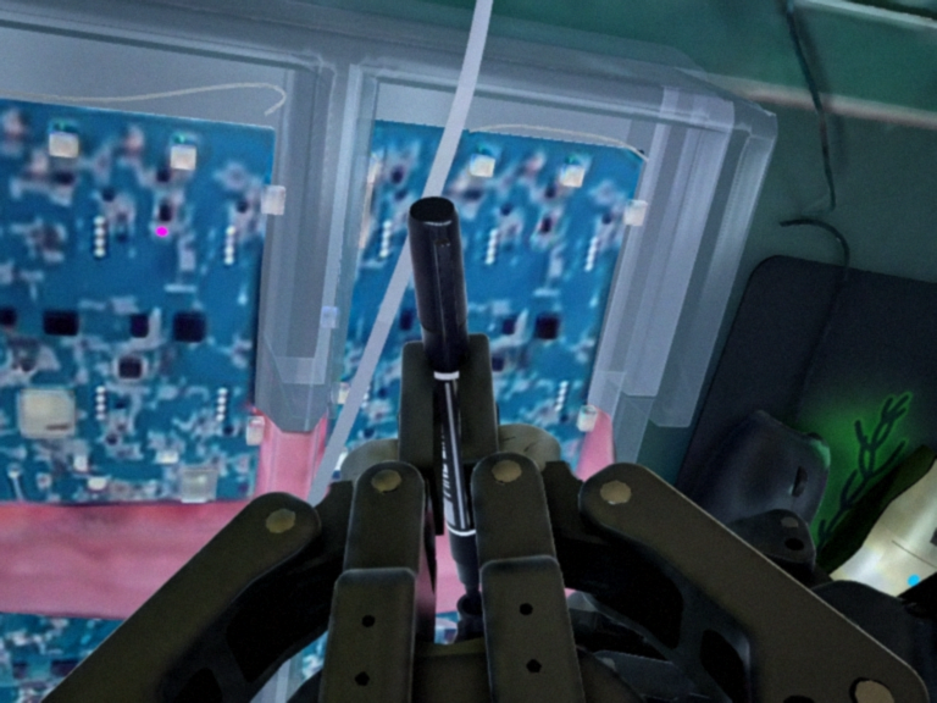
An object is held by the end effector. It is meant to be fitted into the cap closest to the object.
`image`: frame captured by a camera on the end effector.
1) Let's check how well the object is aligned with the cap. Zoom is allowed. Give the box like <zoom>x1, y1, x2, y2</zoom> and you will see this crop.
<zoom>420, 500, 560, 640</zoom>
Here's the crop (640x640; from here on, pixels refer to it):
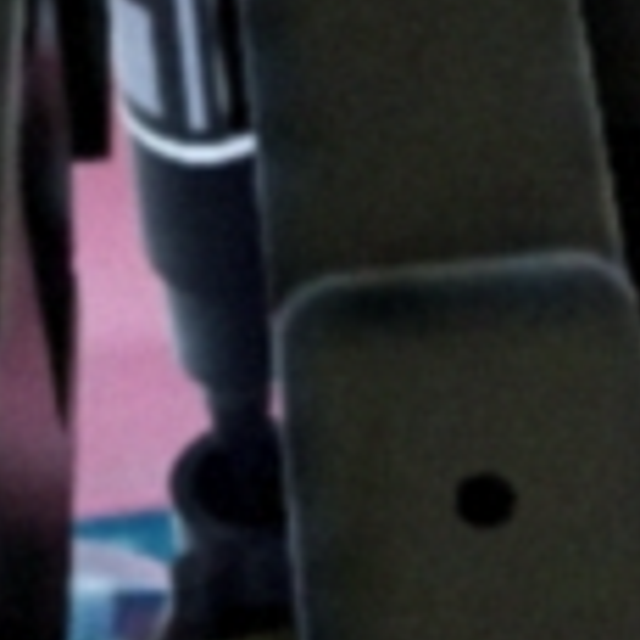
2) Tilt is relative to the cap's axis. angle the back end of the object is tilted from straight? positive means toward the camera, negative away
+14°
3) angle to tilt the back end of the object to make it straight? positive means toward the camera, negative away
-14°
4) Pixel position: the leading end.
x=247, y=473
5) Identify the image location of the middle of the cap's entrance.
x=255, y=480
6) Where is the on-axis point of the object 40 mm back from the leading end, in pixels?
x=206, y=86
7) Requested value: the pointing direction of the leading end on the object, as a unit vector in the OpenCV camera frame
[0.06, 0.73, 0.68]
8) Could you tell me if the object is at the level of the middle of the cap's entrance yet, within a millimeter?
yes
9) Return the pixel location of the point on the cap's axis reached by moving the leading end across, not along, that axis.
x=254, y=474
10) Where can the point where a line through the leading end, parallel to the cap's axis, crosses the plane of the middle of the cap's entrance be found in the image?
x=247, y=480
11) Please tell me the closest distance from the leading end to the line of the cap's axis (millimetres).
0.5 mm
